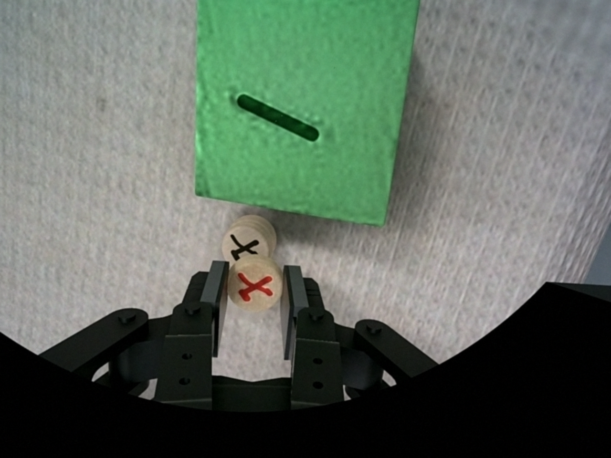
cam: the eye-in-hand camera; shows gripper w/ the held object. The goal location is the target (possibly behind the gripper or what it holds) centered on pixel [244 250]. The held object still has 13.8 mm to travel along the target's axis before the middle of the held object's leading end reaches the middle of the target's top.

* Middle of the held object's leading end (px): (255, 277)
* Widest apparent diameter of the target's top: 50 px
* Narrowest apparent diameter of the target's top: 45 px
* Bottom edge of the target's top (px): (245, 273)
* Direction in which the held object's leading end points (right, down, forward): [-0.09, -0.33, 0.94]
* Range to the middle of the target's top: 20.0 cm
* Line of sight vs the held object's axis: 26°
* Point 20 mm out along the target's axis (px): (229, 264)
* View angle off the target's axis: 26°
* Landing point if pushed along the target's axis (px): (264, 267)
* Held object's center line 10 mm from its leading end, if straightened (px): (248, 286)
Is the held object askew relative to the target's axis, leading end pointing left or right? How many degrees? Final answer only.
15° left
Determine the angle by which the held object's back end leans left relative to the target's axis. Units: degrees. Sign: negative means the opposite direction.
-15
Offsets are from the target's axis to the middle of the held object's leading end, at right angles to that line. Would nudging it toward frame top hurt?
No
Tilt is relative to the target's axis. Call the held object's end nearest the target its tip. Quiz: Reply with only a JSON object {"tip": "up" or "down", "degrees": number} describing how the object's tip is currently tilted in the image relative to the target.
{"tip": "up", "degrees": 4}
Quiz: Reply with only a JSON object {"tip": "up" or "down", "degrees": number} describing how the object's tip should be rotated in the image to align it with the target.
{"tip": "down", "degrees": 4}
